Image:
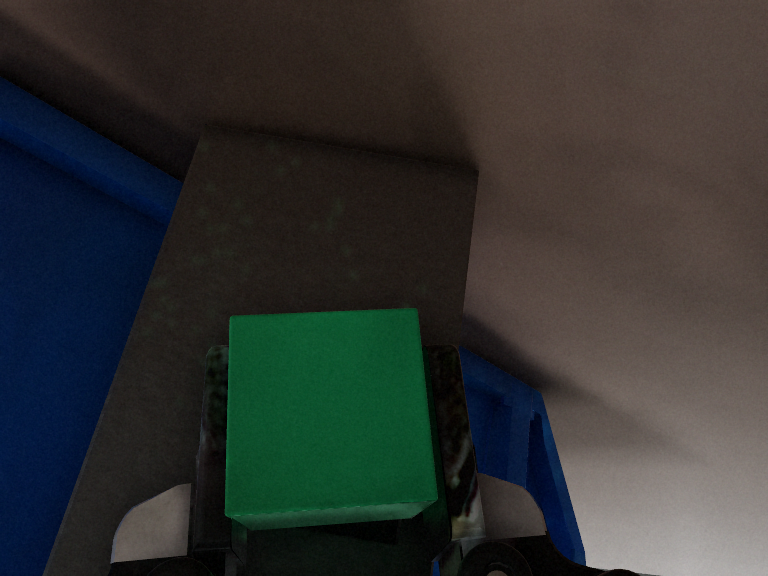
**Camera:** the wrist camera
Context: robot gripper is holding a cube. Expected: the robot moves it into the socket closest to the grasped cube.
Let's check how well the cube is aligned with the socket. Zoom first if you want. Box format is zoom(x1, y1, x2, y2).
zoom(160, 246, 490, 576)
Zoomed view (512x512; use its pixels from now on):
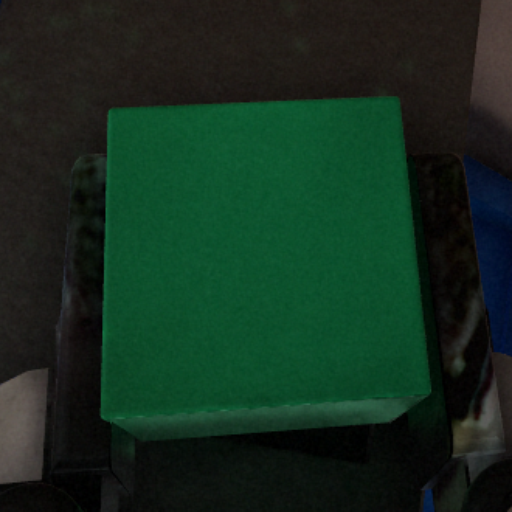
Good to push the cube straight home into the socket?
Not yet. Twist the cube 14° clockwise, as seen from its rear end. Then push it straight in.
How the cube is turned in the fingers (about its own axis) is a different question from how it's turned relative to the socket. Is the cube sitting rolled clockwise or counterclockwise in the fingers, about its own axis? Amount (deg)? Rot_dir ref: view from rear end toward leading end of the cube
1° counterclockwise
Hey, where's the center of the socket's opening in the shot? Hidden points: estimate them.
(260, 304)
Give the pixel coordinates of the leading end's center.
(262, 304)
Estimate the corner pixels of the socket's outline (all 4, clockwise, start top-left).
(164, 161), (405, 203), (369, 465), (98, 417)
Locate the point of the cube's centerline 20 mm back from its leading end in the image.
(262, 273)
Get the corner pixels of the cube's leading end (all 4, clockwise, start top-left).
(141, 194), (371, 182), (393, 422), (138, 442)
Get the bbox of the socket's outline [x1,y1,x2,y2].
[98, 161, 405, 465]
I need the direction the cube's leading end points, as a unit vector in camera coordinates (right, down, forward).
[-0.08, 0.42, 0.91]
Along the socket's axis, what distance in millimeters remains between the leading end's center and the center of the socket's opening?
Hard to tell from nearly end-on: roughly 0 to 7 mm. A look from the side would help.
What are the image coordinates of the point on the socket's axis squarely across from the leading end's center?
(260, 303)
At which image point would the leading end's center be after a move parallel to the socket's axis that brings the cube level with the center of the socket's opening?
(262, 304)
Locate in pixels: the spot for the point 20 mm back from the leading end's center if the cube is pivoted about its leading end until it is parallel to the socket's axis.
(259, 272)
